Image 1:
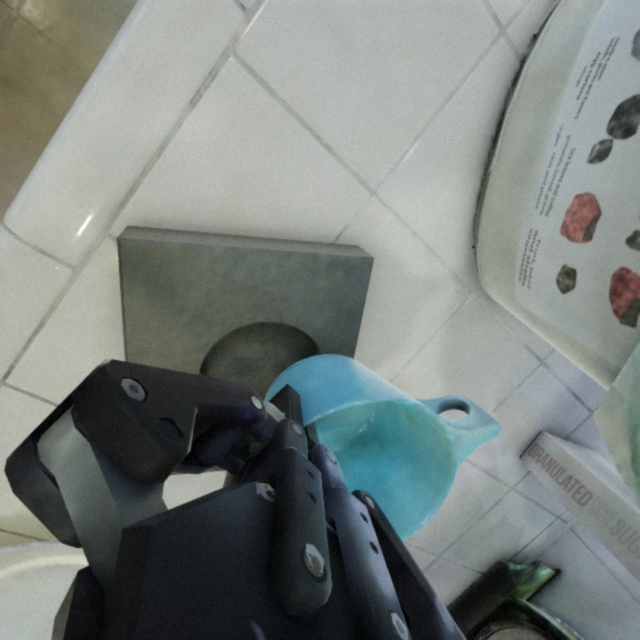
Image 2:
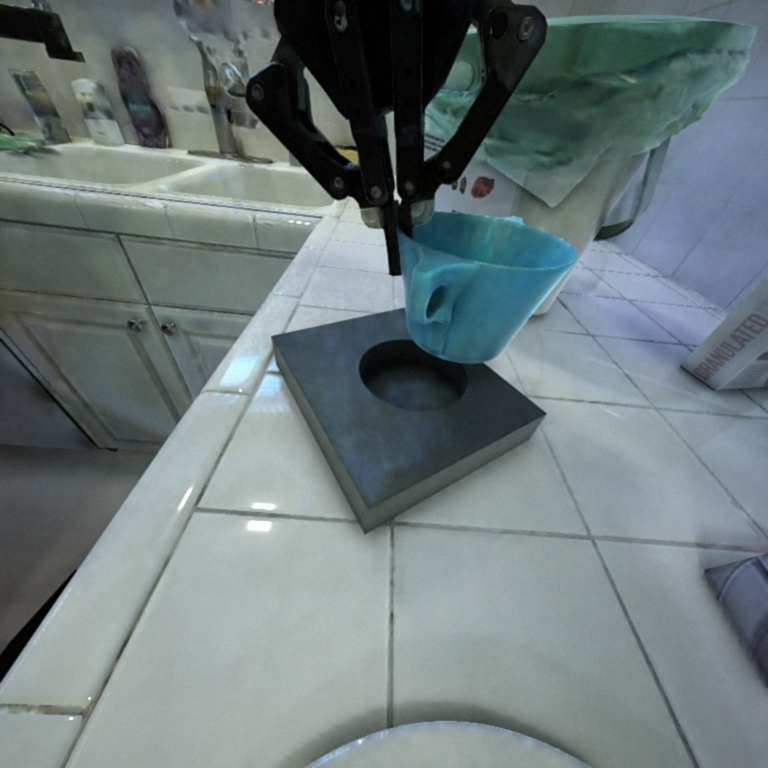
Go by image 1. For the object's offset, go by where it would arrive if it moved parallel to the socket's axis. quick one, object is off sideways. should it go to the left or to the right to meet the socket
to the left

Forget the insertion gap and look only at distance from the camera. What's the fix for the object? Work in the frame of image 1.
Move it toward the camera.

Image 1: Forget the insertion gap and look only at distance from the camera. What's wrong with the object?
Too far from the camera.
